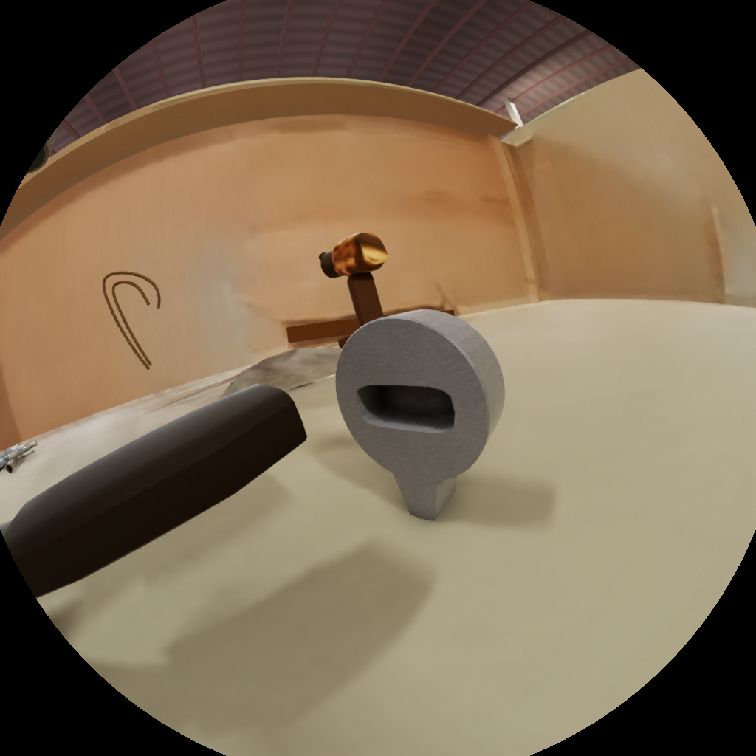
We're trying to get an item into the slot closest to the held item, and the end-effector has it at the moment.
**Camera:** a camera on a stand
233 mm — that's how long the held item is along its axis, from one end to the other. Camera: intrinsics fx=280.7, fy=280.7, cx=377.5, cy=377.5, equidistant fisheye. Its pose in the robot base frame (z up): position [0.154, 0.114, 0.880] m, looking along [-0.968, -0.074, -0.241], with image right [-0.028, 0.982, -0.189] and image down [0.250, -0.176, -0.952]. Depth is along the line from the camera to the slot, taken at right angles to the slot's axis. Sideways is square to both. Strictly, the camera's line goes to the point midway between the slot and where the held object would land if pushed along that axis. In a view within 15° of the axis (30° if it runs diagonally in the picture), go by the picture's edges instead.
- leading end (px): (277, 409)
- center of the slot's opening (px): (400, 408)
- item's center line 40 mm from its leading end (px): (139, 483)
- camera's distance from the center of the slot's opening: 8.4 cm
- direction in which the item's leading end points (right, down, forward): [0.66, -0.38, 0.65]
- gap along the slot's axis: 29.5 mm
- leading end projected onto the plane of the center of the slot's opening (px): (351, 375)
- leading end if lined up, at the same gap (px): (330, 458)
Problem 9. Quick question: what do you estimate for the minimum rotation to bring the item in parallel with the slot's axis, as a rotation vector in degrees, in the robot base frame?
[-3, -4, 7]
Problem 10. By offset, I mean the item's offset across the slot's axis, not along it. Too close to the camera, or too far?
Too far.
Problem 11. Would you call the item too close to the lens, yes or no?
No
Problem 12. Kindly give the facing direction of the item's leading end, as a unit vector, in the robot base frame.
[-0.74, 0.67, 0.08]
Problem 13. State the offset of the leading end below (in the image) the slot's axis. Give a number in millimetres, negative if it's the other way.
-16.4
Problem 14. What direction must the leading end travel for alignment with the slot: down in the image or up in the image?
down
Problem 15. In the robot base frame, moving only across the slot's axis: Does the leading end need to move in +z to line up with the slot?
no
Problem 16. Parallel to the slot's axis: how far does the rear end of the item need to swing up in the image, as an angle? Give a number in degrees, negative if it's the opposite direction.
1.3
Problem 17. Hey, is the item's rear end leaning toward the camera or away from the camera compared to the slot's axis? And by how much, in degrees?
away, 7.9°
